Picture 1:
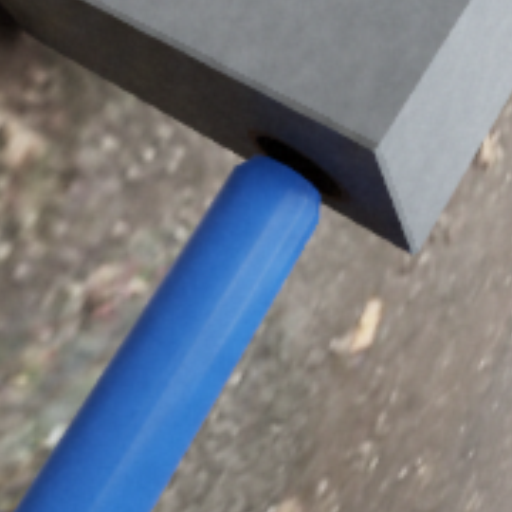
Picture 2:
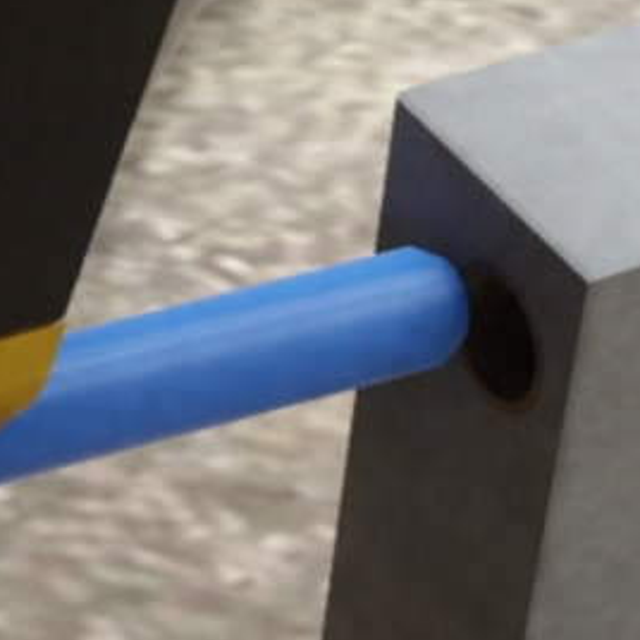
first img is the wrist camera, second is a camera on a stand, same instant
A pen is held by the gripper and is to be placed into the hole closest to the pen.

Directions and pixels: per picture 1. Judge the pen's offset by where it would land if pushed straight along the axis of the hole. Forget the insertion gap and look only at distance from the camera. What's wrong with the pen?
Too close to the camera.
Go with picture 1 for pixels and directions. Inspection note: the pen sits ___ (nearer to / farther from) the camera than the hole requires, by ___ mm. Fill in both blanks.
Nearer to, 4.2 mm
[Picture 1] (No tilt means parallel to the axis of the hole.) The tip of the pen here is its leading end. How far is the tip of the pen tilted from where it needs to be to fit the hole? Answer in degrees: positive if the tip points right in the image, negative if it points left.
-2.2°
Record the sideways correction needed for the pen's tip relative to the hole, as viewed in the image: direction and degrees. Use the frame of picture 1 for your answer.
Right, 2.2°
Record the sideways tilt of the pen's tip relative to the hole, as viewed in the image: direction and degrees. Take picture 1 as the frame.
Left, 2.2°
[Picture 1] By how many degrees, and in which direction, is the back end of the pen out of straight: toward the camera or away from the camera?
2.0°, toward the camera
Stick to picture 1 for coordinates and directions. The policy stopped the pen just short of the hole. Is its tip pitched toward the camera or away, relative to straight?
Its tip is pitched away from the camera.
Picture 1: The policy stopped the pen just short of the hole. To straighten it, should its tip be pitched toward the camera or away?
Its tip should be pitched toward the camera.
